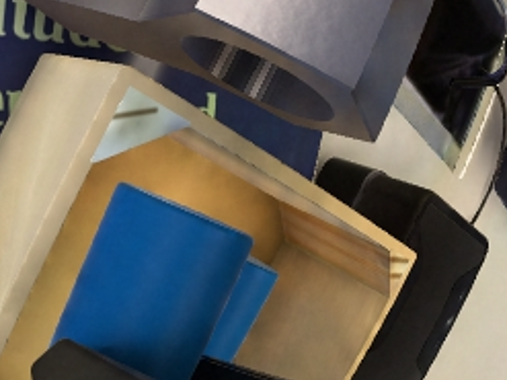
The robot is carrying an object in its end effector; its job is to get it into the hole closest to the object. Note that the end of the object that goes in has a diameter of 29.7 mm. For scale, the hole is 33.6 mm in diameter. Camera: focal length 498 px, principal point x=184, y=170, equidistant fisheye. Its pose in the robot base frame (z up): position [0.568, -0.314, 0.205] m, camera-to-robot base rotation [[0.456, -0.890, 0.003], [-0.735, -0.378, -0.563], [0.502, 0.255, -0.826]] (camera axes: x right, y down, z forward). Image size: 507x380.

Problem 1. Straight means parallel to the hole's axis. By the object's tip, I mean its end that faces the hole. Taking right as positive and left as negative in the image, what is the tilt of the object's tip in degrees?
-4°
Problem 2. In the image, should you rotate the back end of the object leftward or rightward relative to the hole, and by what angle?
Leftward, 4°
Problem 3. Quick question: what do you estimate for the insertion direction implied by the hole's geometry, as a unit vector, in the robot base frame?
[1.00, 0.00, 0.00]
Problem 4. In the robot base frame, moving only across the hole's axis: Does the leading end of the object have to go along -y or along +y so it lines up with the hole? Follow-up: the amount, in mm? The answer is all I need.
+y, 1.0 mm
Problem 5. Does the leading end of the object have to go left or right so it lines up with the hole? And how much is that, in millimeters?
right, 0.6 mm
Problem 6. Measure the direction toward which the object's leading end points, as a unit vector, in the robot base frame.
[1.00, 0.03, -0.07]
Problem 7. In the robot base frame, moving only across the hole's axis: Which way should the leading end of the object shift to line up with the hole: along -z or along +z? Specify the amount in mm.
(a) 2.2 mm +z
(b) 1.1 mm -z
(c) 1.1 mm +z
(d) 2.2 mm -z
a
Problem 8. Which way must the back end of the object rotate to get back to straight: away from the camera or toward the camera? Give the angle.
Away from the camera, 2°
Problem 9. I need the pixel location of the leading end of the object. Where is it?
x=187, y=208
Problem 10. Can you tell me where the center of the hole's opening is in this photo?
x=256, y=80
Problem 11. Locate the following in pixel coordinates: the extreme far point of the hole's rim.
x=248, y=95
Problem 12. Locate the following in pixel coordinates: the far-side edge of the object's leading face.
x=188, y=207
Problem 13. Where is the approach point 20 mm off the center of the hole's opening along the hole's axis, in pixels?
x=209, y=172
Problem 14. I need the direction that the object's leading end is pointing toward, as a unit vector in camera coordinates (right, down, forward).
[0.39, -0.92, 0.04]
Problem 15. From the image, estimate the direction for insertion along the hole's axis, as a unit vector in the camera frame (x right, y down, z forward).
[0.46, -0.89, 0.00]
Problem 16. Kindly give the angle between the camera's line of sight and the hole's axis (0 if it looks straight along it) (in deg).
77 degrees
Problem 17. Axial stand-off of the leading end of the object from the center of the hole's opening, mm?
28.3 mm
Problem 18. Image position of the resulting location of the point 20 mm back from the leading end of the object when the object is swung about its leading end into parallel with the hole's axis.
x=142, y=296
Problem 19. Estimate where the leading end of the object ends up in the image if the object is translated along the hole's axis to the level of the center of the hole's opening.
x=252, y=81
